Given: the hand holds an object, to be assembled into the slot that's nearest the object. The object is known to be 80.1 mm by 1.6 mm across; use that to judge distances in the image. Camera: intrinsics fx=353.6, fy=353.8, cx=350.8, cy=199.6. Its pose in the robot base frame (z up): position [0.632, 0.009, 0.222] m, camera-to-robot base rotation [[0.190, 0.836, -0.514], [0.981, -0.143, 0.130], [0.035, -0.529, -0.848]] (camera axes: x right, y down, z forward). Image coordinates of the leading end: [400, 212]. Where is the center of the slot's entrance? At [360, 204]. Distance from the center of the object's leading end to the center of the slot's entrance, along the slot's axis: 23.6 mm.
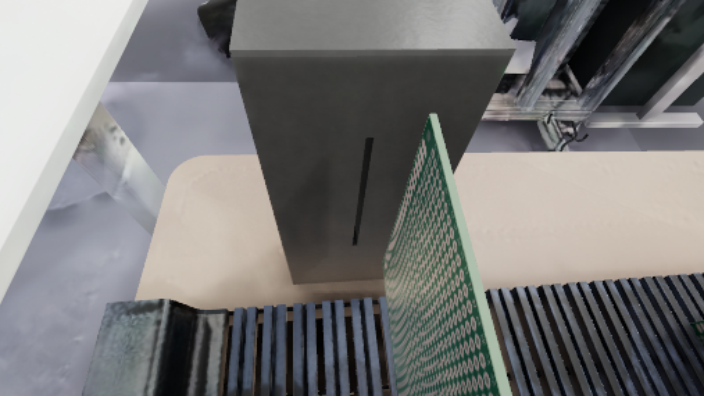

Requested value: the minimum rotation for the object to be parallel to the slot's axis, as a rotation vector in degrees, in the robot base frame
[0, 0, 1]
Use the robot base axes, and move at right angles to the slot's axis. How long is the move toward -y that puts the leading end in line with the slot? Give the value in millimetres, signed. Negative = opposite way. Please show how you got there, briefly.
Move to the right ≈ -13.4 mm, along [0.11, 0.98, 0.17]
Move away from the viewer ≈ 31.7 mm, along [0.02, 0.17, -0.99]
y: -13.4 × 0.98 + 31.7 × 0.17 = -7.7 mm
=> 7.7
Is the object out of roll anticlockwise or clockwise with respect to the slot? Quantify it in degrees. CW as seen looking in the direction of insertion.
0°
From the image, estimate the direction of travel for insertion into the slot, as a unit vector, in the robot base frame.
[-0.99, 0.11, 0.00]
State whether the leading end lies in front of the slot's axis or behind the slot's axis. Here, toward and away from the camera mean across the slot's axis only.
in front
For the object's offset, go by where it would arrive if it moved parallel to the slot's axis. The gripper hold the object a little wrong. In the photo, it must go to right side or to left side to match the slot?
Left side
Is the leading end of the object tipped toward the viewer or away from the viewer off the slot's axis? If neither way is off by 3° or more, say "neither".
neither
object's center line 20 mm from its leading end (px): [410, 275]
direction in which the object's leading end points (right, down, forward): [-0.06, -0.84, 0.53]
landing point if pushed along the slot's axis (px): [389, 151]
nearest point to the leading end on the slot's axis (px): [366, 257]
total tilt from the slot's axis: 1°
